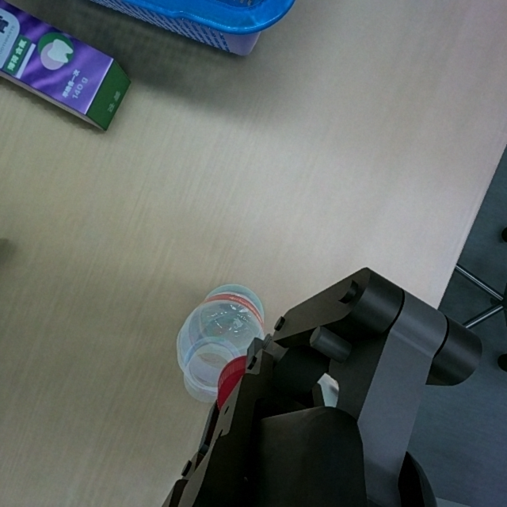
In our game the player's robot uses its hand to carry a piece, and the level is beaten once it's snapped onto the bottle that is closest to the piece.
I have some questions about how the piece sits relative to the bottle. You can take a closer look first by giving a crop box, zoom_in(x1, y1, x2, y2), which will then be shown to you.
zoom_in(130, 257, 380, 507)
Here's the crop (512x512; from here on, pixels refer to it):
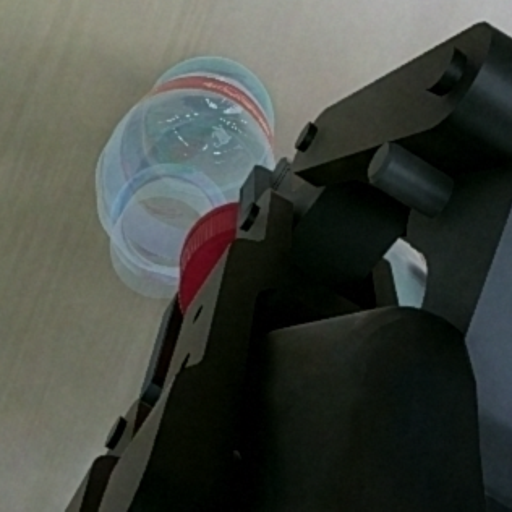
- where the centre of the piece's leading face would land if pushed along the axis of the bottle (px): (244, 228)
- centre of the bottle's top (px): (169, 225)
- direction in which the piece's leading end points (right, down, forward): [-0.06, -0.06, 1.00]
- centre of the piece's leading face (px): (242, 262)
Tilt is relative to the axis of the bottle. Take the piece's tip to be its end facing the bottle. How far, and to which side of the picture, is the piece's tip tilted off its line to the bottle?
4° to the left
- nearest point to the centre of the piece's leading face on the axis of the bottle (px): (157, 257)
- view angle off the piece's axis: 26 degrees
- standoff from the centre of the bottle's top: 20.6 mm
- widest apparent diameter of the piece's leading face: 125 px
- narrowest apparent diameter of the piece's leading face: 120 px
